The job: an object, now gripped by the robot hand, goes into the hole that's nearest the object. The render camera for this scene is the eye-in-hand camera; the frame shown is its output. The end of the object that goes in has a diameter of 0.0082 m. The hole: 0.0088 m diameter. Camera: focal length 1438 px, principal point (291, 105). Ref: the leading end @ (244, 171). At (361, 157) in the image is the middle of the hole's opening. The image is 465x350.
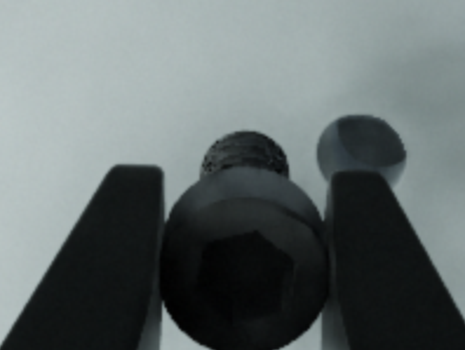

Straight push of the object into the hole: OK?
No. Tilt the object's tail end 15 degrees to the left and 4 degrees toward the bottom of the picture, pivoting on its leading end. Move the object 8.8 mm to the right and 2.0 mm toward the bottom of the picture. Then guide it straight in.
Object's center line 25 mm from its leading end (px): (244, 264)
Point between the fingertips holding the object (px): (243, 207)
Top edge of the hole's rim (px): (361, 114)
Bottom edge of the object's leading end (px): (245, 214)
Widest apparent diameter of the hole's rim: 89 px
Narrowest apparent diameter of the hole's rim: 82 px
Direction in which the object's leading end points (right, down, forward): [-0.03, -0.24, 0.97]
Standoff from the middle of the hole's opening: 11.8 mm
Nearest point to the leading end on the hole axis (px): (336, 199)
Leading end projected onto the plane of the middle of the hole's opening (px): (276, 131)
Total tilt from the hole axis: 16 degrees
